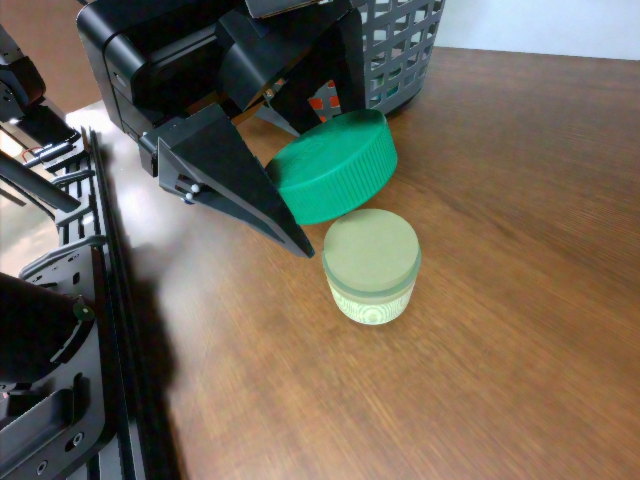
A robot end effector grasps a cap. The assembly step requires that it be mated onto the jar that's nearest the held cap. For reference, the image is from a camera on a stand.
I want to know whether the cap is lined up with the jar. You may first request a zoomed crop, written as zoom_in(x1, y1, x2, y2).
zoom_in(240, 110, 500, 370)
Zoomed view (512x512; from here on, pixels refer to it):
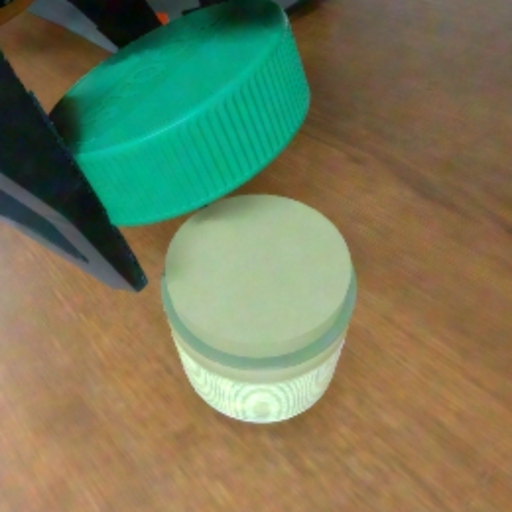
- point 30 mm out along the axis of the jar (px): (252, 196)
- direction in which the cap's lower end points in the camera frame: [0.44, 0.66, 0.61]
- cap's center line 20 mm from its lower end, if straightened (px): (170, 70)
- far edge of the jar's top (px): (243, 194)
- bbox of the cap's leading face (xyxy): [77, 66, 310, 227]

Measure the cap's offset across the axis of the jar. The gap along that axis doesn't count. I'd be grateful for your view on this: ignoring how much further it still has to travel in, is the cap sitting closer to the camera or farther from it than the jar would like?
farther

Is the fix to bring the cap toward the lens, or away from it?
Toward the lens, 11 mm.
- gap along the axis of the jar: 44 mm

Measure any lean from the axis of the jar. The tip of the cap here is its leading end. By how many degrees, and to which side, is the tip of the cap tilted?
16° to the right

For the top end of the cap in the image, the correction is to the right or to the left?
right
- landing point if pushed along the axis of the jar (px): (200, 238)
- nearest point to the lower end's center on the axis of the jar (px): (251, 157)
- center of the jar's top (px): (253, 260)
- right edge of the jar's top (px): (349, 250)
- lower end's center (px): (182, 138)

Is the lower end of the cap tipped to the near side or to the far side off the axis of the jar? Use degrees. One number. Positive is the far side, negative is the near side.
-10

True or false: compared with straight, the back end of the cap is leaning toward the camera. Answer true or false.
false
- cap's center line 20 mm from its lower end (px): (148, 70)
